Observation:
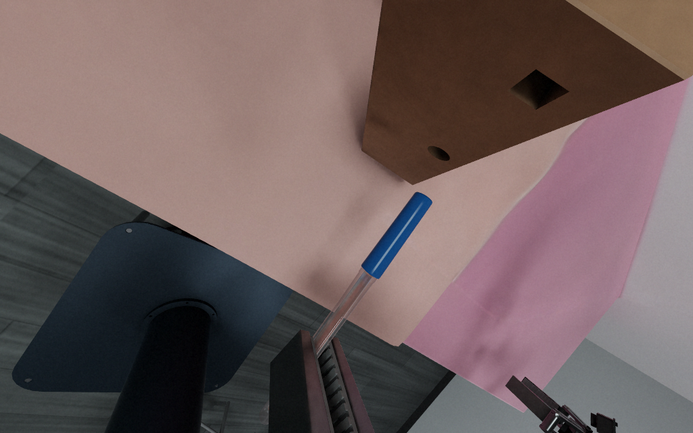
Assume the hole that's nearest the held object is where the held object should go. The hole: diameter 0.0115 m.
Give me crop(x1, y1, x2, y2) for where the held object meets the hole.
crop(370, 90, 520, 240)
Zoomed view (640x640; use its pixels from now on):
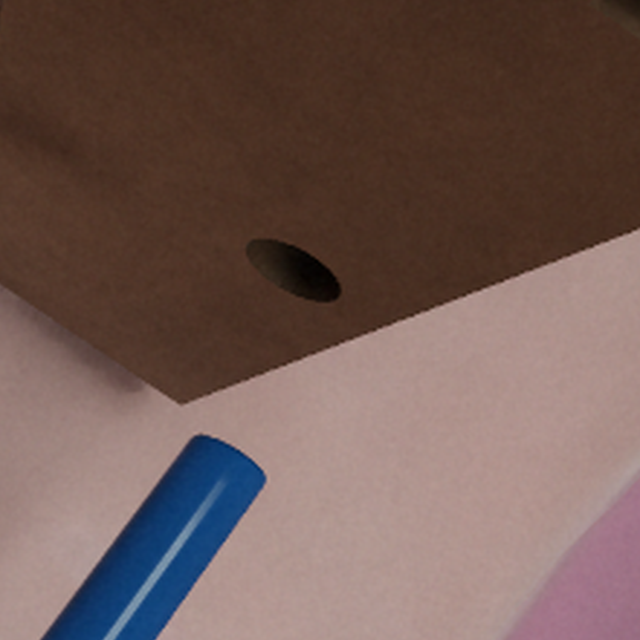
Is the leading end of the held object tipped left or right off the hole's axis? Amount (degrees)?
Right, 1 degree
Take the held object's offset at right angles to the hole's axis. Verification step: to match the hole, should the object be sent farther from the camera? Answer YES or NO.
YES
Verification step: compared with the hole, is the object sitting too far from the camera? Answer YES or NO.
NO
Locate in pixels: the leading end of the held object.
(232, 454)
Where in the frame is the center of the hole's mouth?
(292, 270)
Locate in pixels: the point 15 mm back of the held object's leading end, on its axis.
(145, 573)
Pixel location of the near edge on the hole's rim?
(304, 251)
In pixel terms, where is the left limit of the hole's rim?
(245, 245)
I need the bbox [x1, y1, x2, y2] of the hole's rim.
[245, 238, 341, 302]
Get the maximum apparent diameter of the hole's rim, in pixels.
107 px
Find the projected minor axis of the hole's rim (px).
44 px
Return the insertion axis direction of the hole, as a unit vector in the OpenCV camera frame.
[0.56, -0.83, -0.05]
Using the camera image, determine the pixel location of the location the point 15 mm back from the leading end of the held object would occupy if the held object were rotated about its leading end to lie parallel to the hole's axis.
(147, 575)
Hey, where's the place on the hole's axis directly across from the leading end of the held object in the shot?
(176, 438)
